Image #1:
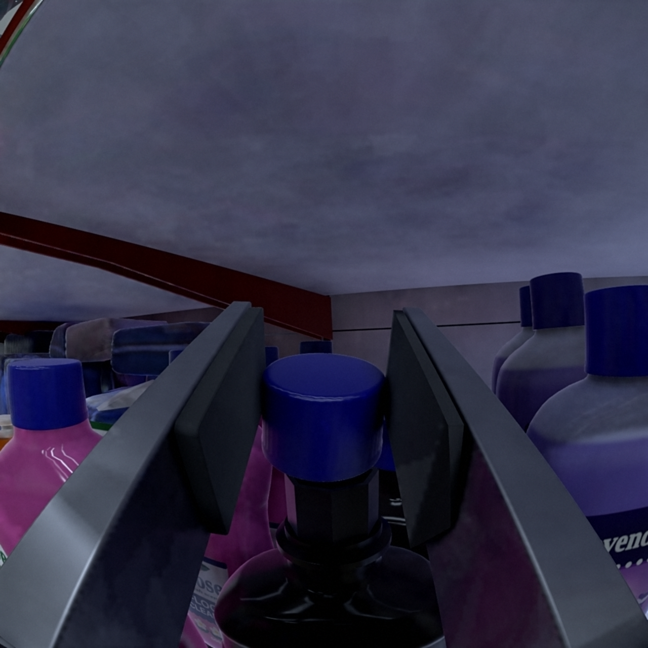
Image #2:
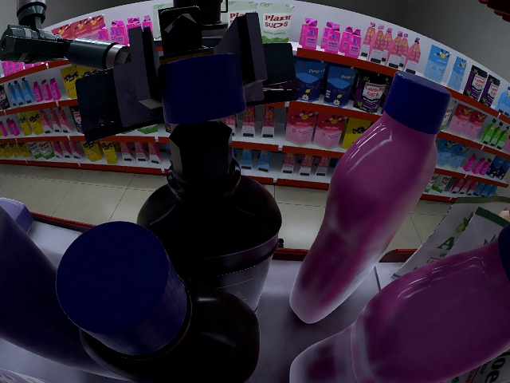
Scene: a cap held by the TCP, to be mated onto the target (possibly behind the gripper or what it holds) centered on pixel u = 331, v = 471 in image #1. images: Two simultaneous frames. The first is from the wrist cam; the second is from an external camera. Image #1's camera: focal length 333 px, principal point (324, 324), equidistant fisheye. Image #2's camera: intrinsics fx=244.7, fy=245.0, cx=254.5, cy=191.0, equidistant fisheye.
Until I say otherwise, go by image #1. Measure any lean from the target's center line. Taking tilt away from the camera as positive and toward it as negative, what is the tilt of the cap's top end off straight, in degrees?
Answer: -16°

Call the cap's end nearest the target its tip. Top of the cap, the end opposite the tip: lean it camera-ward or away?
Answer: Away

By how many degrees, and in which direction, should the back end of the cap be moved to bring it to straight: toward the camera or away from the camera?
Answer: 16°, away from the camera

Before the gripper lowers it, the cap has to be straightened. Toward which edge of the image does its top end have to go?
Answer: Left

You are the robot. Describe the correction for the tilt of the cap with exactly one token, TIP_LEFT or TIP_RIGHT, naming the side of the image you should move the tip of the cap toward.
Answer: TIP_RIGHT

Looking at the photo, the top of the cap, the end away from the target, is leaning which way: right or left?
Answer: right

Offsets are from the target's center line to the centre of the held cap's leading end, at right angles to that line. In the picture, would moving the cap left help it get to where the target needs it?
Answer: No
